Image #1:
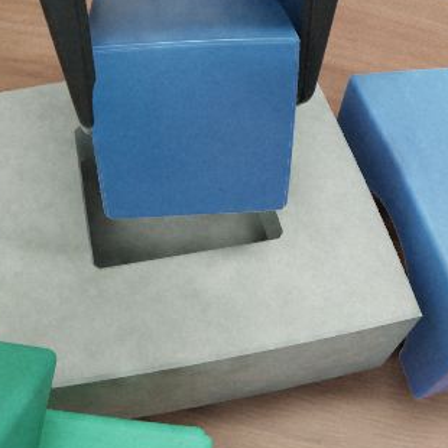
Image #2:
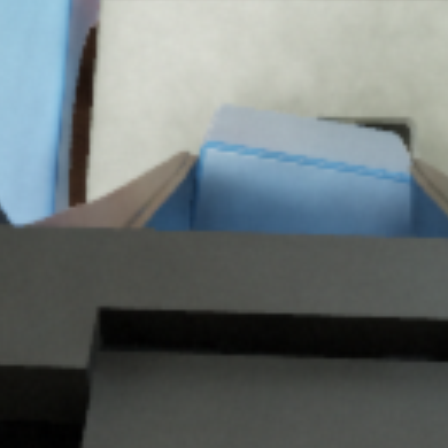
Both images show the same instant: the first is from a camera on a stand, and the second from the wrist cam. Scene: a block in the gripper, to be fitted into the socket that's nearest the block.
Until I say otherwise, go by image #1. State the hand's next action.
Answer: Swing the block's tail end 3 deg right and 15 deg closer to the camera, pivoting on its leading end. Roll it 9 deg counterclockwise, as seen from its tail end. Move the block 3 mm left. Then guide it straight in.
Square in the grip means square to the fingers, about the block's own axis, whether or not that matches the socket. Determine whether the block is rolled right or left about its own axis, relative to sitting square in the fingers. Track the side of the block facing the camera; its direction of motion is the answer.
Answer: left
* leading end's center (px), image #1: [191, 164]
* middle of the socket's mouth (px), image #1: [172, 177]
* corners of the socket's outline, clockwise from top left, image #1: [73, 126], [237, 103], [285, 237], [92, 269]
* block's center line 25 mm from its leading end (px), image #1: [186, 30]
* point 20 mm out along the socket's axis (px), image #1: [171, 98]
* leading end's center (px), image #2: [294, 214]
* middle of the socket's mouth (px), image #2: [314, 228]
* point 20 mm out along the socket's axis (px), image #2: [317, 228]
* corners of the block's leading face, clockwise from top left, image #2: [216, 100], [403, 132], [376, 331], [184, 297]
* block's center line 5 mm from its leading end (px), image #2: [294, 223]
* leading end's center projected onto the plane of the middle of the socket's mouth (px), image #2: [294, 214]
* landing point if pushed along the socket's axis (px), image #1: [191, 183]
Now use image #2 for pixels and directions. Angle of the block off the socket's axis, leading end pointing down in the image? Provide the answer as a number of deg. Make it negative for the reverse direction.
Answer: -15
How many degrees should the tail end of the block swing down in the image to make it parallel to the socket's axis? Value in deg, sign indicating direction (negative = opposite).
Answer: -15
